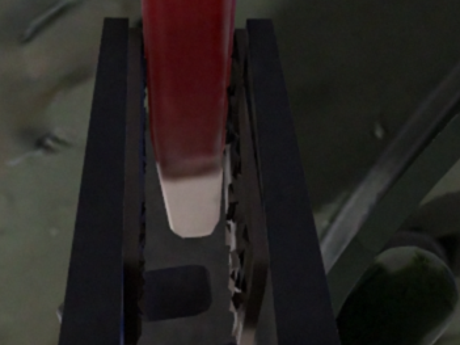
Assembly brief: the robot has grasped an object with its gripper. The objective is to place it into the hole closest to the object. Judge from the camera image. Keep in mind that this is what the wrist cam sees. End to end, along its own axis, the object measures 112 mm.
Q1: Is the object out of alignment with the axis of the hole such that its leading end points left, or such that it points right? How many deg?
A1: left, 9°
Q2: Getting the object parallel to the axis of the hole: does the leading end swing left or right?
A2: right
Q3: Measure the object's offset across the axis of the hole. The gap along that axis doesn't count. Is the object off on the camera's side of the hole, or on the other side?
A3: the camera's side
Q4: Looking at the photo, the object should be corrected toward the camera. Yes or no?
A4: No
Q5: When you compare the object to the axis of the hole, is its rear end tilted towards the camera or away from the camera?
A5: towards
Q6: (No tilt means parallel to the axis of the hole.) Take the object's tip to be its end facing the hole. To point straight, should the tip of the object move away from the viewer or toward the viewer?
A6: toward
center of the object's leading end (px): [192, 220]
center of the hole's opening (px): [171, 292]
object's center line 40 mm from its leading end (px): [188, 28]
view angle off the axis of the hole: 50°
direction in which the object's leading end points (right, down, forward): [0.07, 0.84, 0.53]
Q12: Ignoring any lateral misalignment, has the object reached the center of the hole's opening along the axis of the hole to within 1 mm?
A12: no
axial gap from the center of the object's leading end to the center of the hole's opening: 17.2 mm
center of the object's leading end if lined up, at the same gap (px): [154, 223]
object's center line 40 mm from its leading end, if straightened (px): [150, 29]
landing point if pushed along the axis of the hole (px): [207, 290]
